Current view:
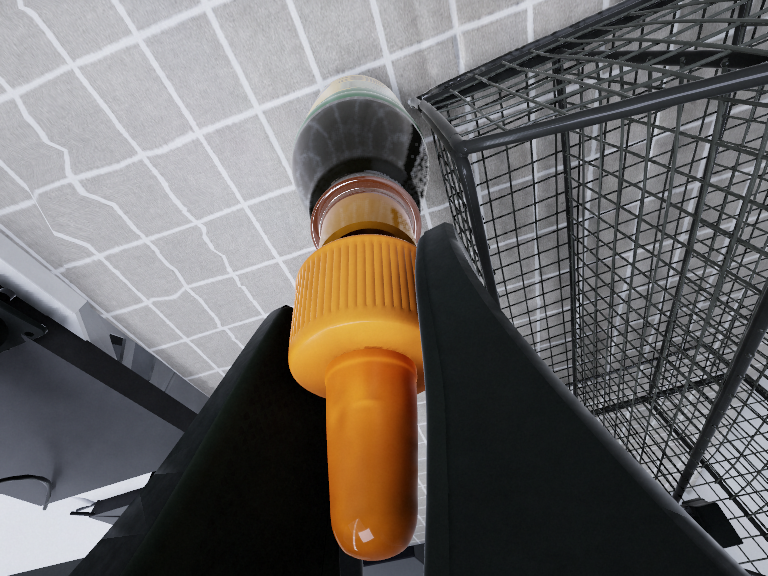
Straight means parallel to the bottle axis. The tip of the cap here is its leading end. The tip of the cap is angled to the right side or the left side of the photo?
It is angled to the right side.
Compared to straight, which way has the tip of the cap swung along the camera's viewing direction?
Toward the camera
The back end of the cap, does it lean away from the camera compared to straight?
Yes
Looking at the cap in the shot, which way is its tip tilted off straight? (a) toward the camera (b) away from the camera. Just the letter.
a
